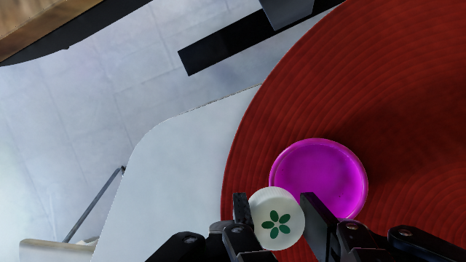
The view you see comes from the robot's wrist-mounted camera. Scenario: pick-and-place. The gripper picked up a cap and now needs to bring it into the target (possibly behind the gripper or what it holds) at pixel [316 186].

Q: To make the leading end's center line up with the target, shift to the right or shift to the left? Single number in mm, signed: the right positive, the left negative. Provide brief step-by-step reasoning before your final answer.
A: Leading end at (271, 211), target at (316, 186)
Gap along the axis ≈ 26.0 mm
Pushed straight in, it lands at (274, 194)
Its miss has a component of 42.0 px to the left
Scale that way ≈ 1.63 px/mm
Offset = 42.0 / 1.63 = 25.8 mm
Answer: 25.8
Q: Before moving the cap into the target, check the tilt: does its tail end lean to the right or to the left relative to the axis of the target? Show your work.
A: Leading end at (271, 211)
10 mm back along its center line: (274, 219)
If it were straight, that would be at (269, 219)
The difference has a component of 5.2 px to the right
At about 1.93 px/mm, that's 5.2 / 1.93 = 2.7 mm
Its tail end leans asin(2.7 / 10) = 16° that way, so its leading end points to the left
Answer: right
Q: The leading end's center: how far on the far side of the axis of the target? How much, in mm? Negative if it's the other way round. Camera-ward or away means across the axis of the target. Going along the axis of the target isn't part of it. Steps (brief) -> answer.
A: Leading end at (271, 211), target at (316, 186)
Gap along the axis ≈ 26.0 mm
Pushed straight in, it lands at (274, 194)
Its miss has a component of 10.5 px further from the camera
Scale that way ≈ 1.52 px/mm
Offset = 10.5 / 1.52 = 6.9 mm
Answer: 6.9
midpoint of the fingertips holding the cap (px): (272, 209)
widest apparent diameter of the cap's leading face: 54 px
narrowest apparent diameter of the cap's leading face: 50 px
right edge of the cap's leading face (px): (297, 210)
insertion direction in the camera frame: [0.20, -0.17, 0.96]
